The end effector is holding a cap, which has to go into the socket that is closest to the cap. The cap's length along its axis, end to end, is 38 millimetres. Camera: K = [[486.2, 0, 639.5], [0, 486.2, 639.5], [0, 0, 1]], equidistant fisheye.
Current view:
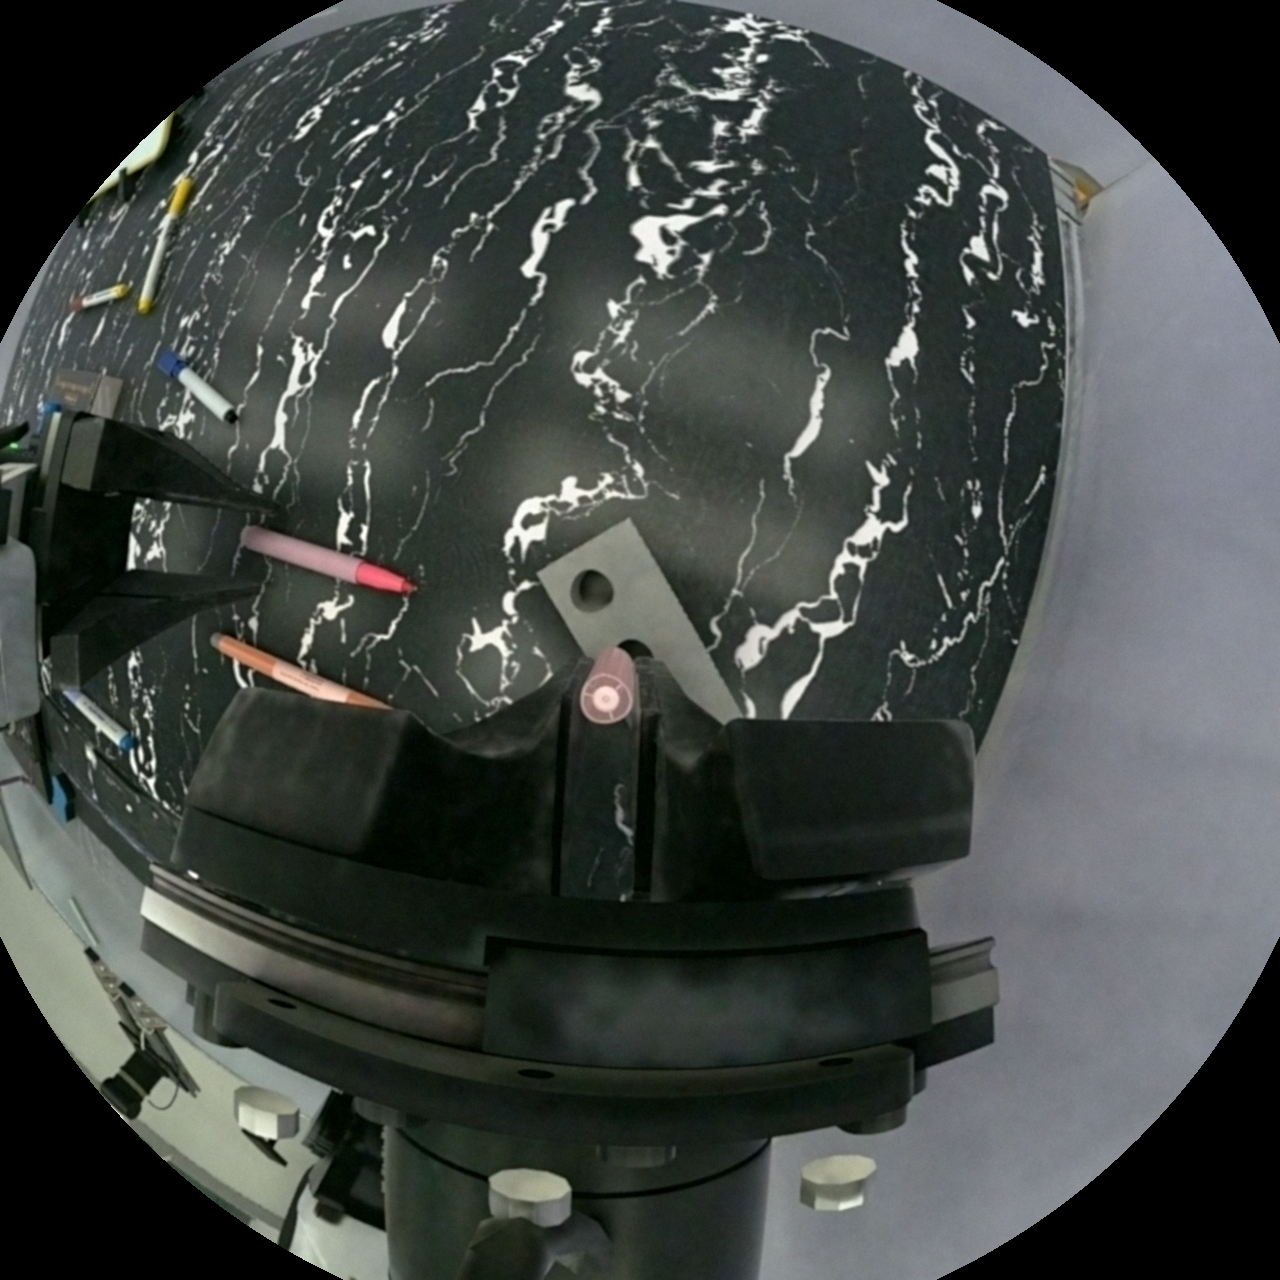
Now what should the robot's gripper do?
Move the cap 0.006 m right. Then push it straight in.
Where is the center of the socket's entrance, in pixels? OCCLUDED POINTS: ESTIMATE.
(632,660)
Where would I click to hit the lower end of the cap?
(614,665)
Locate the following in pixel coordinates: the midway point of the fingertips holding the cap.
(613,648)
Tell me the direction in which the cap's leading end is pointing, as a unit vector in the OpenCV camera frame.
[0.00, -0.16, 0.99]
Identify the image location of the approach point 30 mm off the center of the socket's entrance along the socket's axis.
(630,682)
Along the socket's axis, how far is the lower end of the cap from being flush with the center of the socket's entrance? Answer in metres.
Hard to tell from nearly end-on: probably 0.003 to 0.020 m. A side view would settle it.
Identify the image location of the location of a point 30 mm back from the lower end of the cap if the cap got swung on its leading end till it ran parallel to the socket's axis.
(607,690)
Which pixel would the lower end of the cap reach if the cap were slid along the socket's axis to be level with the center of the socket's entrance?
(615,661)
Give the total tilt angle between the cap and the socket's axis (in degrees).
0°
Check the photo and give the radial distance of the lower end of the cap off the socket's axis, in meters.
0.006 m
